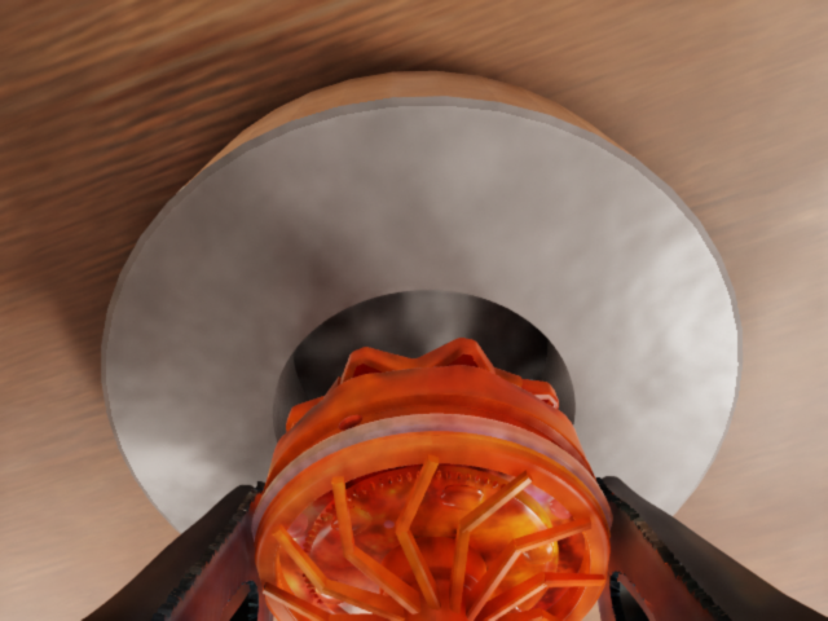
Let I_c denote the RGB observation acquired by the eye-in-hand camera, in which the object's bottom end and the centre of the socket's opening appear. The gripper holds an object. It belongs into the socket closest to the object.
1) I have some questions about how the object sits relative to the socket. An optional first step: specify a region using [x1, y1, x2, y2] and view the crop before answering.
[170, 121, 670, 621]
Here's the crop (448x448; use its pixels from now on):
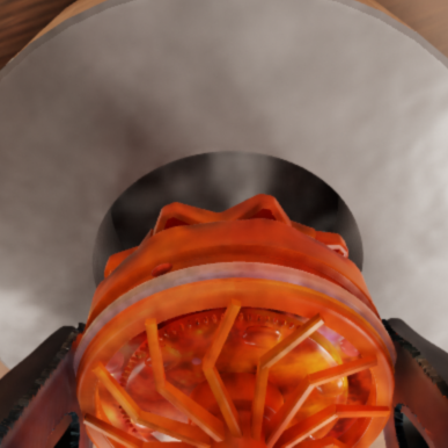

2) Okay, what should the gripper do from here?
Shift the object 4 mm toward the camera. Then guide it straight in.
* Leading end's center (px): [230, 298]
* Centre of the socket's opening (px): [228, 271]
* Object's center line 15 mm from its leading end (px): [233, 360]
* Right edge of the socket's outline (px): [362, 264]
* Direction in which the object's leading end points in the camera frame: [-0.01, -0.50, 0.87]
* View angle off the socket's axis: 39°
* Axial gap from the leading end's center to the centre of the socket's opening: 3 mm
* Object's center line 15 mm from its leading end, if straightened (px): [234, 359]
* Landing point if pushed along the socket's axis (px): [229, 286]
